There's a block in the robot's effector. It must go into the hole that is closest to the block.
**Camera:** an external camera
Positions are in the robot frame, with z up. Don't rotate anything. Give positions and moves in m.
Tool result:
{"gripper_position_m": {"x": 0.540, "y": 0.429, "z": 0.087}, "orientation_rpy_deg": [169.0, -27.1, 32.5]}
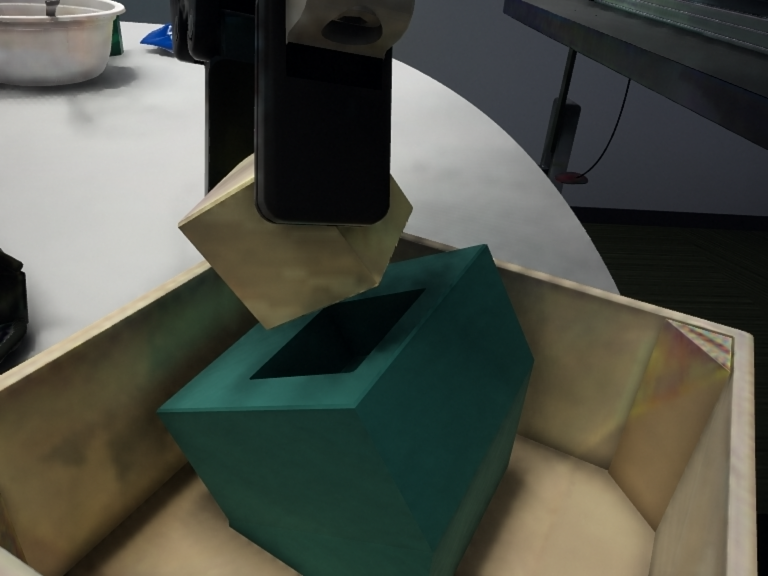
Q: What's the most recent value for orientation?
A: [169.0, -27.1, 32.5]
